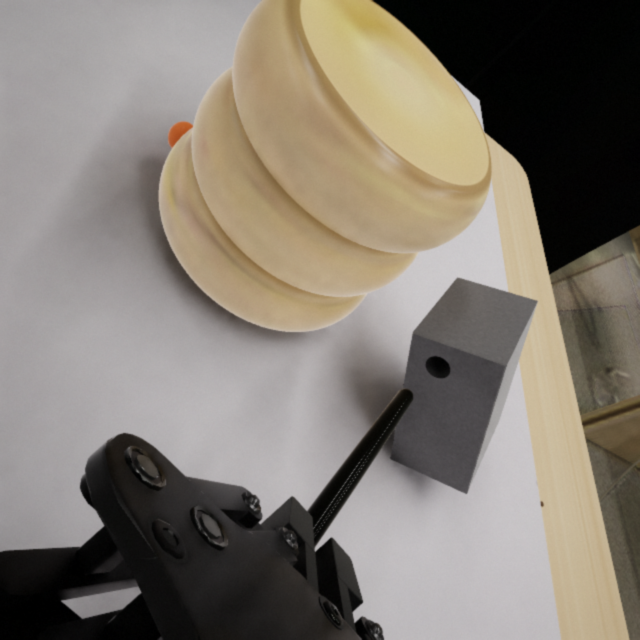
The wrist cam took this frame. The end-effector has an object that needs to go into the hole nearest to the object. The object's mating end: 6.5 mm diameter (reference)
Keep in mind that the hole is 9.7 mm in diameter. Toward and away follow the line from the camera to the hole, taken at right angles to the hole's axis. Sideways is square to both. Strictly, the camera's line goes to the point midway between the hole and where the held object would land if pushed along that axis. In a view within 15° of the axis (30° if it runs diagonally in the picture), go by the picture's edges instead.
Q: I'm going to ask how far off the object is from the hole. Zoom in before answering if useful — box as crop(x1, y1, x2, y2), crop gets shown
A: crop(350, 320, 480, 450)
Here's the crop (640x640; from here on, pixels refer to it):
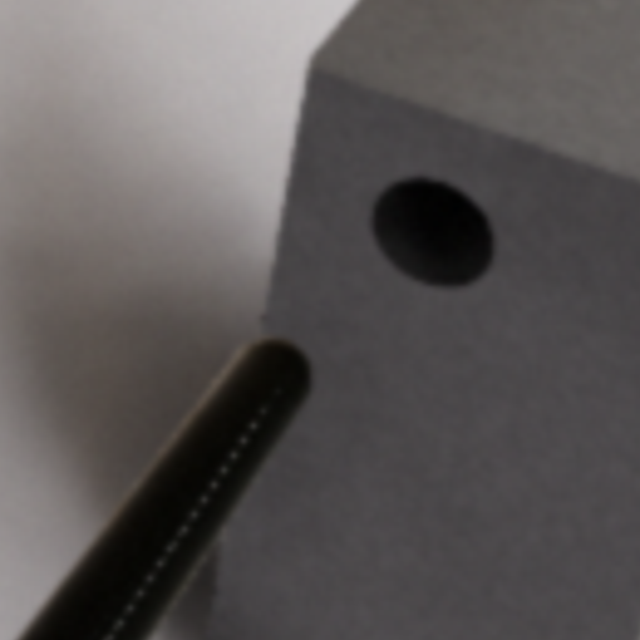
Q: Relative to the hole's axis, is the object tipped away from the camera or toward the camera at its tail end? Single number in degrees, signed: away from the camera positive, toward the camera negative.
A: -0.5
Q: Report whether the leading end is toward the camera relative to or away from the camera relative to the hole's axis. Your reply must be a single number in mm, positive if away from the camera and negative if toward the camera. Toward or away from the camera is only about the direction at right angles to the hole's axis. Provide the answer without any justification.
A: -3.8
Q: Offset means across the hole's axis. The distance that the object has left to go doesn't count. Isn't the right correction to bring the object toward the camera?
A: No
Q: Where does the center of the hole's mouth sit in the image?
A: (432, 233)
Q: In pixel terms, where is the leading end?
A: (287, 356)
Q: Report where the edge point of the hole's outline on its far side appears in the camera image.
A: (404, 274)
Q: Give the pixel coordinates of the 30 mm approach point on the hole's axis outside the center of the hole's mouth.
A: (280, 461)
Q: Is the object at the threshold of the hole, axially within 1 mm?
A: No
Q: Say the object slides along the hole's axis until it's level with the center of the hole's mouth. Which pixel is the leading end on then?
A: (414, 175)
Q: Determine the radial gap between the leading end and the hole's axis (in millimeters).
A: 5.2 mm
